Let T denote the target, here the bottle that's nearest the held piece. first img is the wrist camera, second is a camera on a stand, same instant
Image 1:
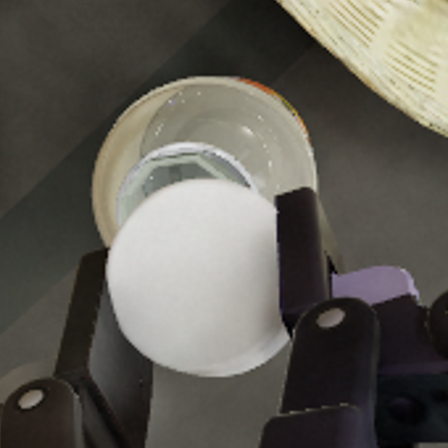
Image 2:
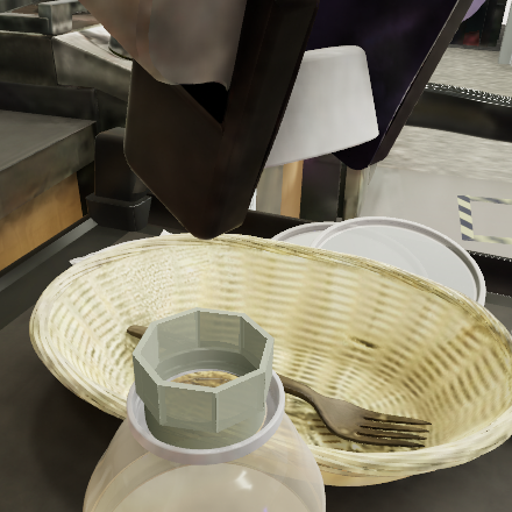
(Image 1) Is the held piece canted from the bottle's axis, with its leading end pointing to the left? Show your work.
Leading end at (215, 283)
10 mm back along its center line: (204, 276)
If it were straight, that would be at (210, 295)
The difference has a component of 6.1 px to the left
At about 5.81 px/mm, that's 6.1 / 5.81 = 1.0 mm
Its rear end leans asin(1.0 / 10) = 6° that way, so its leading end points to the right
Answer: No
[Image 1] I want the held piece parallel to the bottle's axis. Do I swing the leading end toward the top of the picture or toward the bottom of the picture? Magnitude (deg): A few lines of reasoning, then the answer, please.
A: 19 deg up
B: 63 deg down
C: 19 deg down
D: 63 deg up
Leading end at (215, 283)
10 mm back along its center line: (204, 276)
If it were straight, that would be at (210, 295)
The difference has a component of 18.4 px toward the top of the picture
At about 5.65 px/mm, that's 18.4 / 5.65 = 3.3 mm
Its rear end leans asin(3.3 / 10) = 19° that way, so its leading end points toward the bottom of the picture
Answer: A
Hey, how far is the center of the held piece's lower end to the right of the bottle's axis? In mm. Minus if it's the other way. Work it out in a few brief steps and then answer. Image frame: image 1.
Leading end at (215, 283), bottle at (180, 218)
Gap along the axis ≈ 40.4 mm
Pushed straight on, it lands at (232, 246)
Its miss has a component of 52.4 px to the right
Scale that way ≈ 4.54 px/mm
Offset = 52.4 / 4.54 = 11.5 mm
Answer: 11.5
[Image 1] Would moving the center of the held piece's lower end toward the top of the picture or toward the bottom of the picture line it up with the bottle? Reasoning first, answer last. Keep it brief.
Leading end at (215, 283), bottle at (180, 218)
Gap along the axis ≈ 40.4 mm
Pushed straight on, it lands at (232, 246)
Its miss has a component of 27.2 px toward the bottom of the picture
Scale that way ≈ 4.47 px/mm
Offset = 27.2 / 4.47 = 6.1 mm
Answer: Up
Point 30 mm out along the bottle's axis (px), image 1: (160, 240)
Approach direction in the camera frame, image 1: [0.09, 0.06, 0.99]
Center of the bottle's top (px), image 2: (204, 345)
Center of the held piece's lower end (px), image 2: (277, 155)
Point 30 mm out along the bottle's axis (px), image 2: (200, 209)
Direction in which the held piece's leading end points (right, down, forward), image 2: [0.20, 0.94, 0.29]
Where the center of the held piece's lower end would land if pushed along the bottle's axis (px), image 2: (268, 347)
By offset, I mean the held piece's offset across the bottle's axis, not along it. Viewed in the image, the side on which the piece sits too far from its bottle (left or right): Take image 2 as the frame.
Right
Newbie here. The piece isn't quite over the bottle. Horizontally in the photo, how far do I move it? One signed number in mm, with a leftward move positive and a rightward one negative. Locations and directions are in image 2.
+13.0 mm
